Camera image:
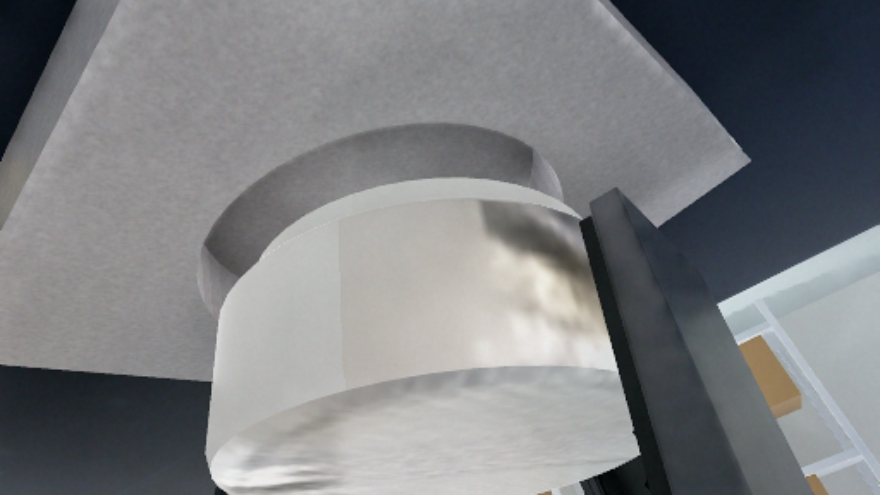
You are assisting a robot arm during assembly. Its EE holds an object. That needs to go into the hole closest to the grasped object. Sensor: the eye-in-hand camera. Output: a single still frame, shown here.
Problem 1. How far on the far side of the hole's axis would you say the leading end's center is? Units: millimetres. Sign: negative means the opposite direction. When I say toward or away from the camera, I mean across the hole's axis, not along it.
-4
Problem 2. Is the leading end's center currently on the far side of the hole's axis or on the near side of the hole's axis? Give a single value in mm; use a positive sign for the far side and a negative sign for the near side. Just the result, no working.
-4
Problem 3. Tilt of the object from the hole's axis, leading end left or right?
Right
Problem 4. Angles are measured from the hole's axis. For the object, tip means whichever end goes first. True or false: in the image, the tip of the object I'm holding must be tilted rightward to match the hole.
False
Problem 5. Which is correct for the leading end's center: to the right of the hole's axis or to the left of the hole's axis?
Right
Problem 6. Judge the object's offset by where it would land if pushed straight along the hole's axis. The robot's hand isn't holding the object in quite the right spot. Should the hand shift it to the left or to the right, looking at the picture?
It should shift it to the left.
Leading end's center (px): (429, 292)
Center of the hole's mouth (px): (393, 263)
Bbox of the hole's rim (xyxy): [198, 123, 562, 354]
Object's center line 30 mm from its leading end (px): (450, 460)
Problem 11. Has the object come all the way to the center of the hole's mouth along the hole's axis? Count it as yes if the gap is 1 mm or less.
No
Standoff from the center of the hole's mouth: 11 mm
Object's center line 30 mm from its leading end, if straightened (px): (482, 453)
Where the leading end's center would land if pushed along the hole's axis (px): (413, 244)
